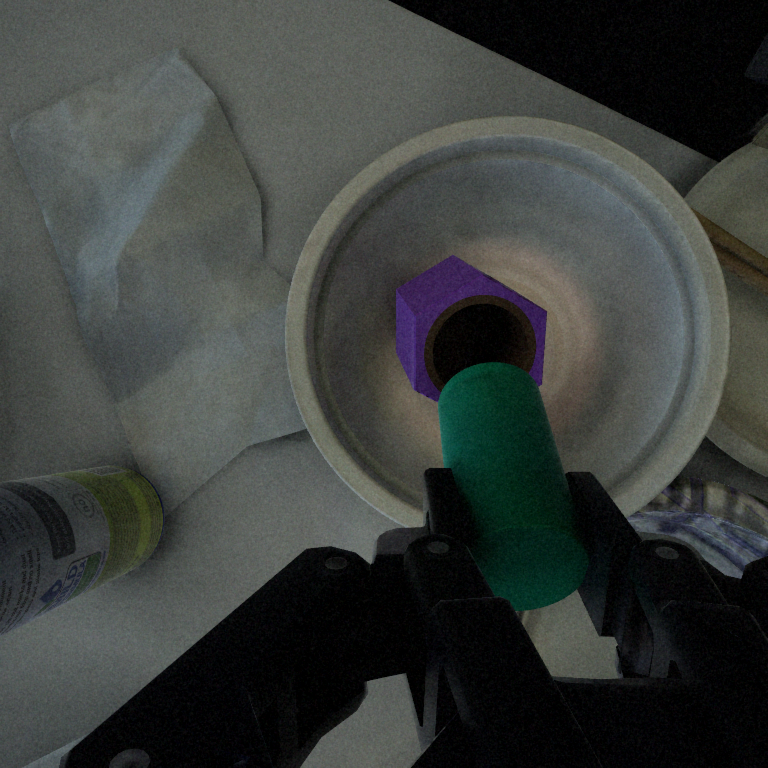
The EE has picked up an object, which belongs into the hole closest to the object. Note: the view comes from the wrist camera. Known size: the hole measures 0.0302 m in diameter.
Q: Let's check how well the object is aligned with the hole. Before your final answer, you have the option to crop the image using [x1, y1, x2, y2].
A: [300, 240, 750, 690]
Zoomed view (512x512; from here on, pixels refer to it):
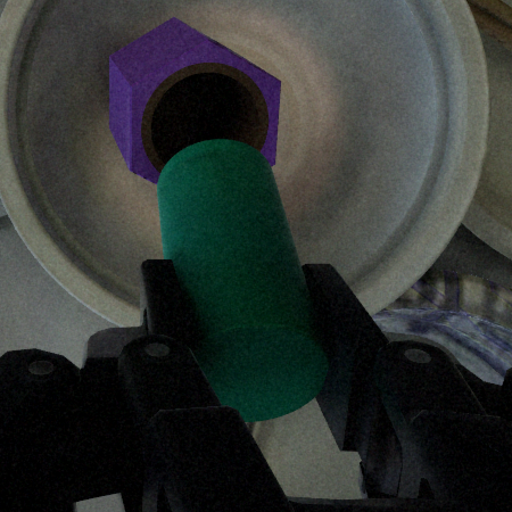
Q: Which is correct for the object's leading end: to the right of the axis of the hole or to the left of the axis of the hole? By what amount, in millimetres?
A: 2.1 mm left
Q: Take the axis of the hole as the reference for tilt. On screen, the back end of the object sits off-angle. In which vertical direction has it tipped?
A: Down
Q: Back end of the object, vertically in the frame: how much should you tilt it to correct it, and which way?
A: 18°, up
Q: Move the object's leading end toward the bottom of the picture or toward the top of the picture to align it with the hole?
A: up
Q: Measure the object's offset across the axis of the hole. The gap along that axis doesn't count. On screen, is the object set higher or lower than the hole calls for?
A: lower
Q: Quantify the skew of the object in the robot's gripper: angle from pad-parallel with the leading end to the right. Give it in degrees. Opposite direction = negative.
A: 0
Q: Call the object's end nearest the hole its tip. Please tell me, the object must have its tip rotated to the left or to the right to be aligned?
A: To the left.
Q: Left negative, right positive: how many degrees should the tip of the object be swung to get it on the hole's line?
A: -6°
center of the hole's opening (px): (205, 126)
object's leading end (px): (214, 185)
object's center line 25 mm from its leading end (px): (228, 253)
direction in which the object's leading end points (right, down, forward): [0.00, -0.60, 0.80]
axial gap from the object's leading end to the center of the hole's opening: 20.1 mm
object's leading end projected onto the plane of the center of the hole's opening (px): (196, 161)
